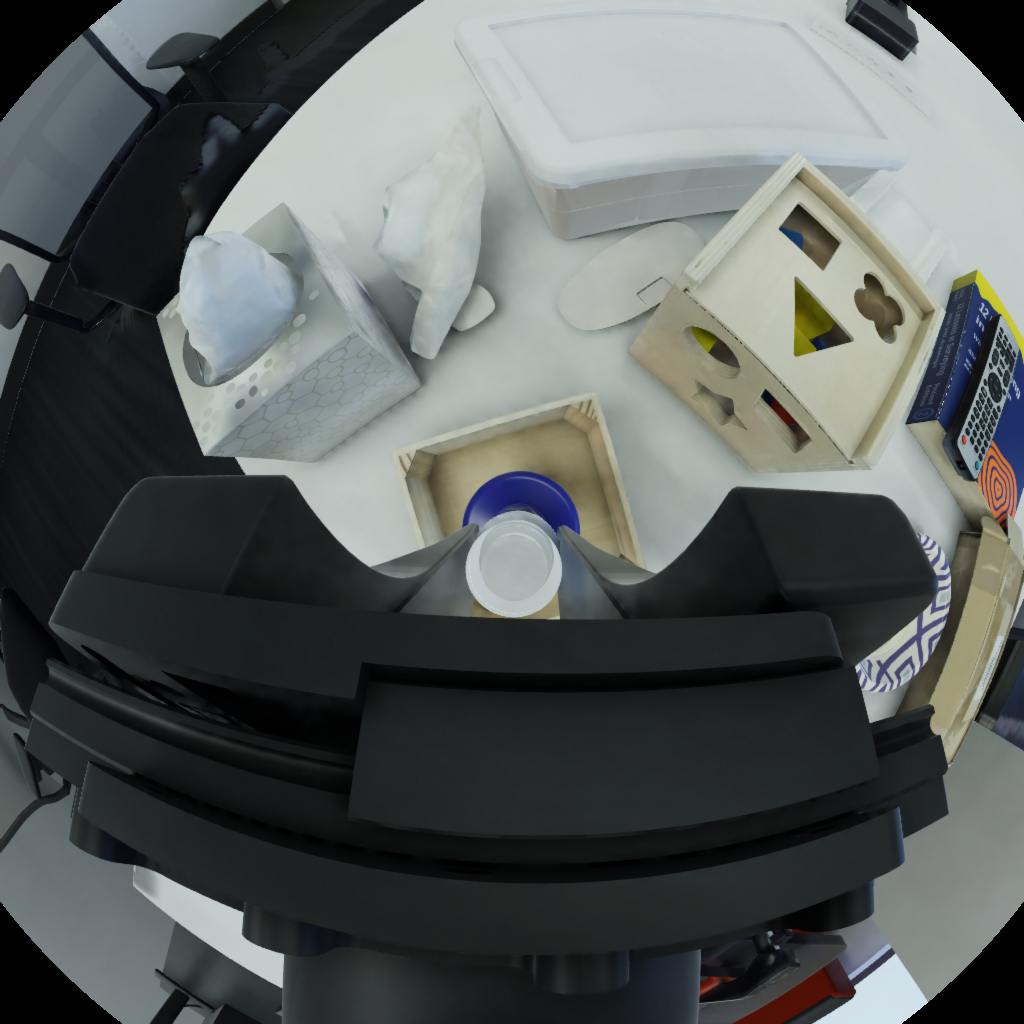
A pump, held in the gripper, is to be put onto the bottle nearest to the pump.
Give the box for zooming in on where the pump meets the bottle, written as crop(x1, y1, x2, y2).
crop(430, 480, 580, 630)
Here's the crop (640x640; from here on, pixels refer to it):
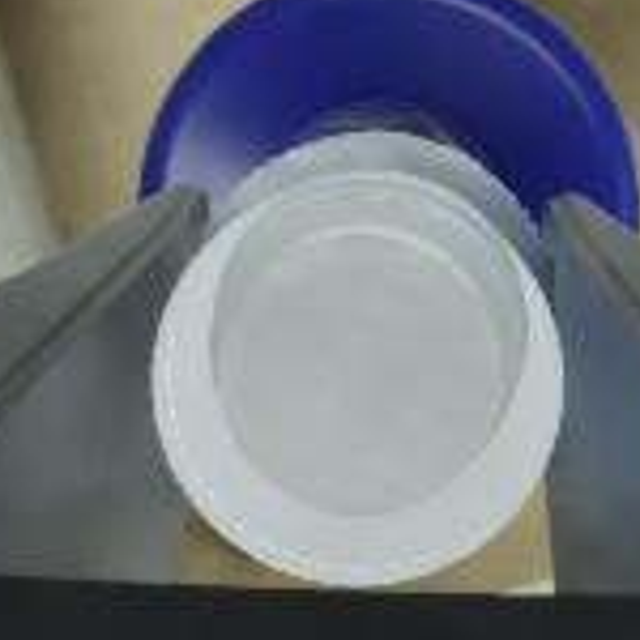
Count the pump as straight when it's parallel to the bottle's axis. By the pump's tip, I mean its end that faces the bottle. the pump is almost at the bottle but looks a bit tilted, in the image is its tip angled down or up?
its tip is angled down.
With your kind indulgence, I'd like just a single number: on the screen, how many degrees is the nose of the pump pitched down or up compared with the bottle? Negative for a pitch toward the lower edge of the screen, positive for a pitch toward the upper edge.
-4°
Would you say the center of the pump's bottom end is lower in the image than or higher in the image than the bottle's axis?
Lower
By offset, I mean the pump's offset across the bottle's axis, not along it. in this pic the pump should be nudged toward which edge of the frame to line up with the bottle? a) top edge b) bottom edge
a
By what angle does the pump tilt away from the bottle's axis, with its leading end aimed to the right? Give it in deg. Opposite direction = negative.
-1
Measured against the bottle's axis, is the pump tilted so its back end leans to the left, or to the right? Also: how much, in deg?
1° right
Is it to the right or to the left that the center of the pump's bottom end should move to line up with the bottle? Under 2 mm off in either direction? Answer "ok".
ok
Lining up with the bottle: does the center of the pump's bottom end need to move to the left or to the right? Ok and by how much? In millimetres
1 mm left
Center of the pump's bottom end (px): x=374, y=308
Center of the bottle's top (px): x=378, y=241
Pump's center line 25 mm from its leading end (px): x=367, y=340
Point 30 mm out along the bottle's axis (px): x=361, y=290
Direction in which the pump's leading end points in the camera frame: [0.03, 0.01, 1.00]
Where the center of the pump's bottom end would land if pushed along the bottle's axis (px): x=384, y=274
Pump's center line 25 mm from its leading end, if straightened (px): x=358, y=367
